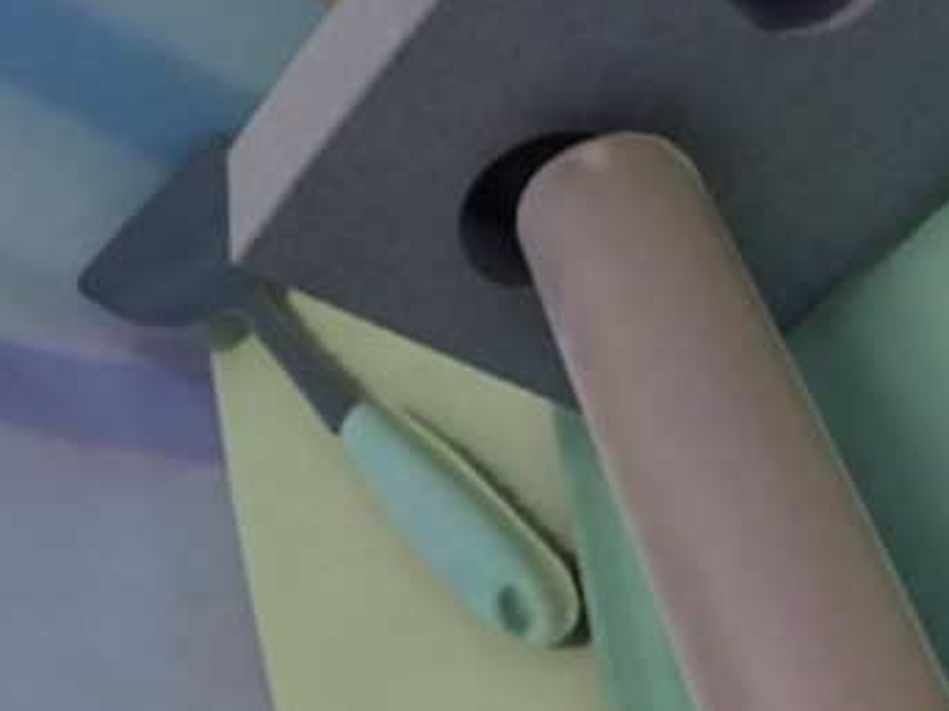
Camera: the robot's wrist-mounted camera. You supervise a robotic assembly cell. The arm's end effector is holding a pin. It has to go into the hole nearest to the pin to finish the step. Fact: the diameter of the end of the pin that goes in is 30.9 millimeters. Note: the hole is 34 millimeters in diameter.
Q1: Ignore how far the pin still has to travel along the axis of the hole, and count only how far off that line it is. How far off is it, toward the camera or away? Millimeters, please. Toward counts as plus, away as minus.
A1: +3.6 mm
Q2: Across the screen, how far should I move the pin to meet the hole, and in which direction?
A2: 8.4 mm to the left
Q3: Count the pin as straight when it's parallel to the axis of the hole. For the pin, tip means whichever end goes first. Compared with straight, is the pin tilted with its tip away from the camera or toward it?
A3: It's tilted with its tip toward the camera.
